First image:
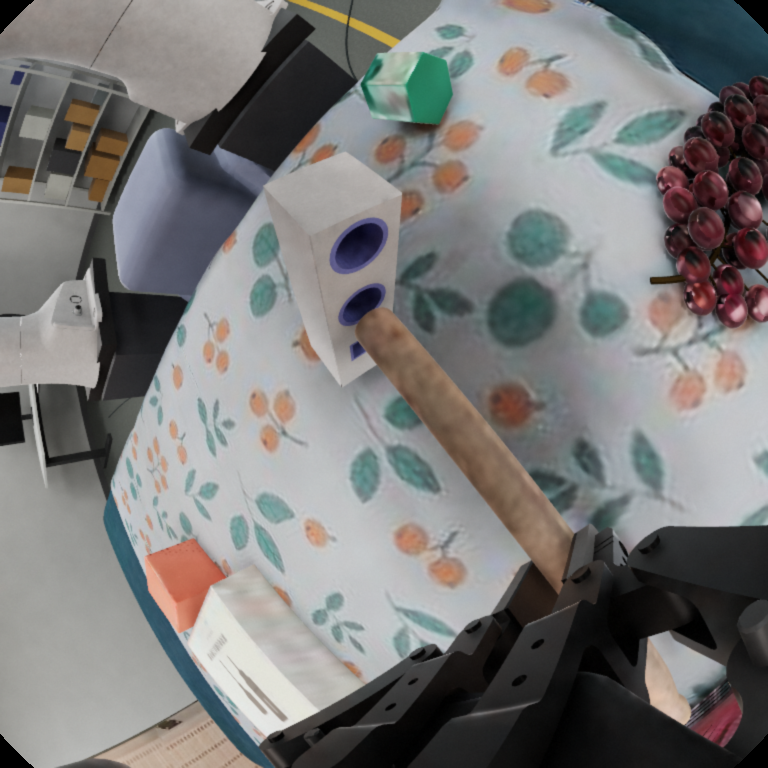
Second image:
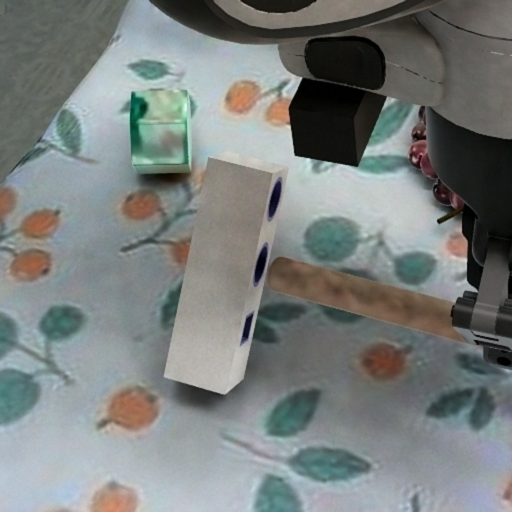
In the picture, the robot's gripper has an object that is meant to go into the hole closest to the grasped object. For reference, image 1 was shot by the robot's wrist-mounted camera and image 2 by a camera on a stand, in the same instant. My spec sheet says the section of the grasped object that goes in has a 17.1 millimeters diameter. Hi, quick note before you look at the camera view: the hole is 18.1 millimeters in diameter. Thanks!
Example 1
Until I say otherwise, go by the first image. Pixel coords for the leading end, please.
[367, 318]
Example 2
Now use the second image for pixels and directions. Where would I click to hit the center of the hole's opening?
[260, 264]
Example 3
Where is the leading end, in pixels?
[269, 271]
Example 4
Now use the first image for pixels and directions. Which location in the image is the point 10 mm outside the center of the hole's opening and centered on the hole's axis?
[377, 322]
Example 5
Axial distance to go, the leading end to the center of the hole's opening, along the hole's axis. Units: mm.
4.9 mm
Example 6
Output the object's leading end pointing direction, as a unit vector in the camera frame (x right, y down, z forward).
[-0.59, -0.75, 0.29]
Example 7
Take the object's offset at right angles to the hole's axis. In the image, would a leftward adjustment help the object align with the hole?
No
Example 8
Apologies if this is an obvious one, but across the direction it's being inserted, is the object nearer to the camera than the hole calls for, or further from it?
further
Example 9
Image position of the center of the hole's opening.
[362, 305]
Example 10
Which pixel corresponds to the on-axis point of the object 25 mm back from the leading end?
[408, 365]
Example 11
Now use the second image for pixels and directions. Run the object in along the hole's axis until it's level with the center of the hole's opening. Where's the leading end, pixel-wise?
[259, 269]
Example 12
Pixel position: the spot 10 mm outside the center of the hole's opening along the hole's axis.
[280, 269]
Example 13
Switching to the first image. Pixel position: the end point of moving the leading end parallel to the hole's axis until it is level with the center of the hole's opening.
[360, 309]
